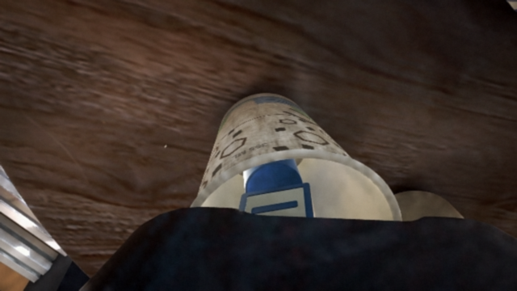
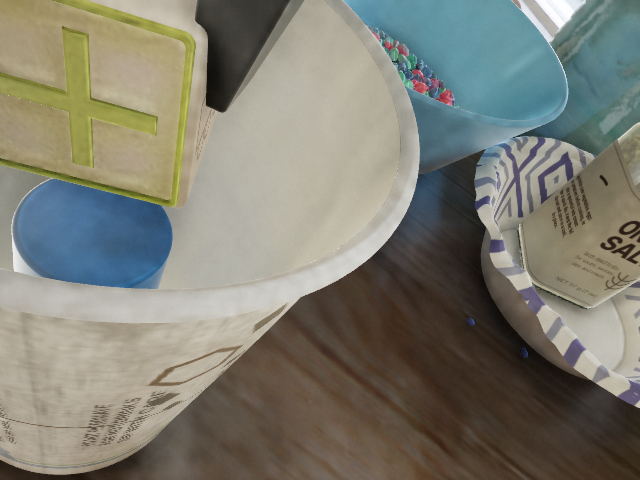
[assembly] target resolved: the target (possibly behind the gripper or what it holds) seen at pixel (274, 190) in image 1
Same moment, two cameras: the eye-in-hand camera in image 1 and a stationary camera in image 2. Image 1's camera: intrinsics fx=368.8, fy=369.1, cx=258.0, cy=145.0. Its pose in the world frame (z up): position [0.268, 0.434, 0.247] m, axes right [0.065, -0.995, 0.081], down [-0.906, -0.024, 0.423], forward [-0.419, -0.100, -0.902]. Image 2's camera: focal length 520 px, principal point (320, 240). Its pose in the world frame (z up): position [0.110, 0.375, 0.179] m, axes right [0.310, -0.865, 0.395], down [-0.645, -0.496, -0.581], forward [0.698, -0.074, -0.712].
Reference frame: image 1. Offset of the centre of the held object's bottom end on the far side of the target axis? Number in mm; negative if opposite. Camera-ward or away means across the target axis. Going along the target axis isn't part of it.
-1.8
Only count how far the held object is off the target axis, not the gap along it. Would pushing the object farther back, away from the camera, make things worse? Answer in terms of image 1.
No
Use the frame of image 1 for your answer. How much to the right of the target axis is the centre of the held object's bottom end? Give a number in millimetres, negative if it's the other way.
+0.5
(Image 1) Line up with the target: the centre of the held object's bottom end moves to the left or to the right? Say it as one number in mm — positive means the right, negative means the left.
-0.5
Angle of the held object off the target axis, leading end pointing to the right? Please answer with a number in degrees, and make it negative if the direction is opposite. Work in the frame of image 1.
+5.9
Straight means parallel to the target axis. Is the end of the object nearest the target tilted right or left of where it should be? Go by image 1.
right
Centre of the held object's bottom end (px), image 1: (281, 216)
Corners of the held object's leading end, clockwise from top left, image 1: (241, 192), (309, 181), (318, 239), (255, 248)
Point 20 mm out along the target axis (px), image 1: (279, 213)
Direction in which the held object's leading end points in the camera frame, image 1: [0.02, -0.44, 0.90]
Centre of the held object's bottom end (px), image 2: (117, 128)
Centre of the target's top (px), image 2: (97, 225)
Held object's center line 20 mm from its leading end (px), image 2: (120, 16)
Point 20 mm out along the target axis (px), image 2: (107, 154)
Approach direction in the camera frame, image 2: [-0.39, 0.58, 0.71]
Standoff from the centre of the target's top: 24.9 mm
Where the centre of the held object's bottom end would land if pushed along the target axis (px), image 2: (103, 219)
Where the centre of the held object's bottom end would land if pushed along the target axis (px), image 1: (274, 187)
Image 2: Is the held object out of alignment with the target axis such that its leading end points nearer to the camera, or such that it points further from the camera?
Nearer
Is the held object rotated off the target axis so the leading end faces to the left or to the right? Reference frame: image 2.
Right
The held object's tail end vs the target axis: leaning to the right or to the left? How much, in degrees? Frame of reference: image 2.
Left, 5.6°
